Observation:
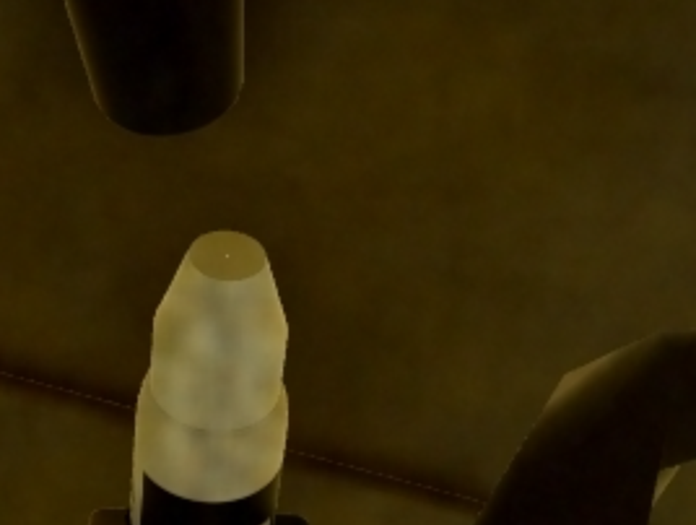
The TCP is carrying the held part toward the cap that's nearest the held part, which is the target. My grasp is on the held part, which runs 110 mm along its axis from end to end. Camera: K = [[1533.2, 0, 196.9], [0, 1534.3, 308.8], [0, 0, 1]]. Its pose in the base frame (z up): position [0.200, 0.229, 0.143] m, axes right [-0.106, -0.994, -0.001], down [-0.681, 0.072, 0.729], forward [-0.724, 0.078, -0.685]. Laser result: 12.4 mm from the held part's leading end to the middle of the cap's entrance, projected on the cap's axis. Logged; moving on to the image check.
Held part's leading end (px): [227, 255]
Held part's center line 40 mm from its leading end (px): [202, 510]
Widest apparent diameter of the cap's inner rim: 143 px
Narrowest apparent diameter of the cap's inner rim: 90 px
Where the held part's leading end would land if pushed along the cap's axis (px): [215, 165]
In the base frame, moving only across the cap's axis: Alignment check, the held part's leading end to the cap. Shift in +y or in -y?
+y
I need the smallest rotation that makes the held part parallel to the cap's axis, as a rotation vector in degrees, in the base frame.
[0, -5, 10]
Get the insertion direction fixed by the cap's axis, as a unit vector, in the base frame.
[1.00, 0.00, 0.01]
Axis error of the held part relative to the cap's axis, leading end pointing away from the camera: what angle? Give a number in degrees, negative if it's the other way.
4
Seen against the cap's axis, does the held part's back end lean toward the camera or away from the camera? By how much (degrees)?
Toward, 4°
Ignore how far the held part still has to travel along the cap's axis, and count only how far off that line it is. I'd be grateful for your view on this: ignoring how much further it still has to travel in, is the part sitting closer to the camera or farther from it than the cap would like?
closer
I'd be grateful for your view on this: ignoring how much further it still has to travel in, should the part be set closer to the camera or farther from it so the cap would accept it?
farther
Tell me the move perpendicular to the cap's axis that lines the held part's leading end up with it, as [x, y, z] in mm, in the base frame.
[0.1, 4.7, -12.6]
